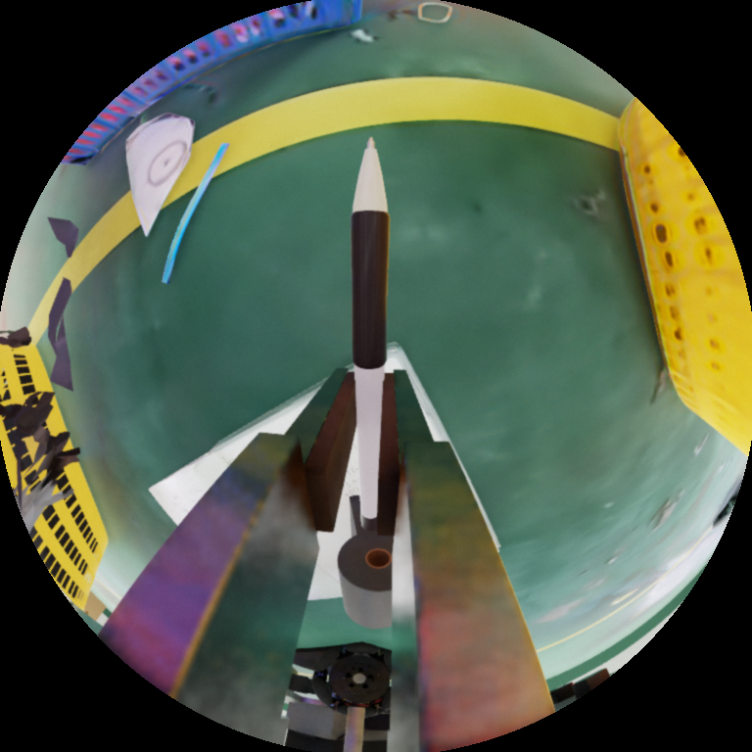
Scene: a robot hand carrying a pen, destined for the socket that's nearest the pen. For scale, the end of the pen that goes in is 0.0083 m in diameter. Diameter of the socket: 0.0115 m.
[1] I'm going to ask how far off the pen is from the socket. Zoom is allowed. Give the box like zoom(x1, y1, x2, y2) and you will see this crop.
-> zoom(320, 460, 440, 580)
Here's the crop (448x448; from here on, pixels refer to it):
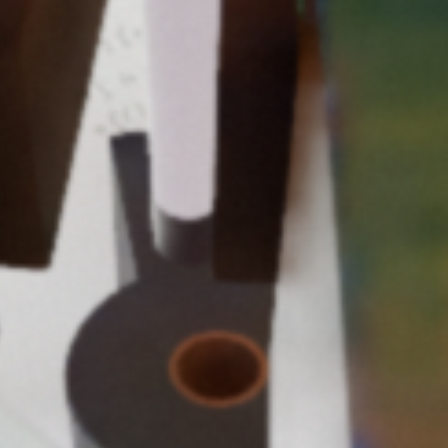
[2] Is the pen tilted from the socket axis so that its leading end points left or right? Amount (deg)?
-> 0 degrees
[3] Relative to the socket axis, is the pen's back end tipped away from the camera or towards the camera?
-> Towards
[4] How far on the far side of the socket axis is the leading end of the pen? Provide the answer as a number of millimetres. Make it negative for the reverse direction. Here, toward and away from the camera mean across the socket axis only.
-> -0.4
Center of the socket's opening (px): (218, 367)
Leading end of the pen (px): (188, 241)
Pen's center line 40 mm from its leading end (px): (186, 27)
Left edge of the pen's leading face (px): (154, 240)
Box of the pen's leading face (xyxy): [154, 214, 222, 269]
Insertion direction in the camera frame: [-0.02, 0.97, 0.25]
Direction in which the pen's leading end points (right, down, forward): [-0.01, 0.89, 0.46]
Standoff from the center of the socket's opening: 27.9 mm
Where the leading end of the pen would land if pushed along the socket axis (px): (187, 369)
